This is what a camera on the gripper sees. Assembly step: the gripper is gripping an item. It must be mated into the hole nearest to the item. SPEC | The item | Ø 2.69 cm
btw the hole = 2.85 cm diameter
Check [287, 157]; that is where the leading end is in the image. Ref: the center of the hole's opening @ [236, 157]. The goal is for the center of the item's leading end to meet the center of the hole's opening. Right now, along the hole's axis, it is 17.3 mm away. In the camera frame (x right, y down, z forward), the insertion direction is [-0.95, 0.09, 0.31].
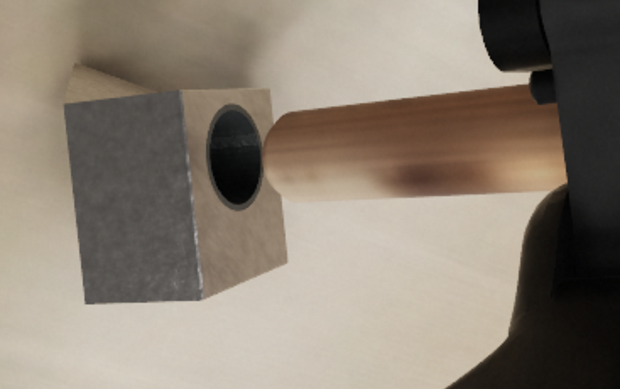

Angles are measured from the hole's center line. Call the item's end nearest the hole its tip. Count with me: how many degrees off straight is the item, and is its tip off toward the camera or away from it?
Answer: 13 degrees, away from the camera.
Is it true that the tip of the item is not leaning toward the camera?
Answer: Yes
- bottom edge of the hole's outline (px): [240, 204]
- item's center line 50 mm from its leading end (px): [432, 145]
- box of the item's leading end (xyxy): [259, 117, 313, 198]
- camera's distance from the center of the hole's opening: 26.7 cm
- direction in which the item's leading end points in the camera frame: [-0.86, 0.09, 0.51]
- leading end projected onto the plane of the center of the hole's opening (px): [236, 162]
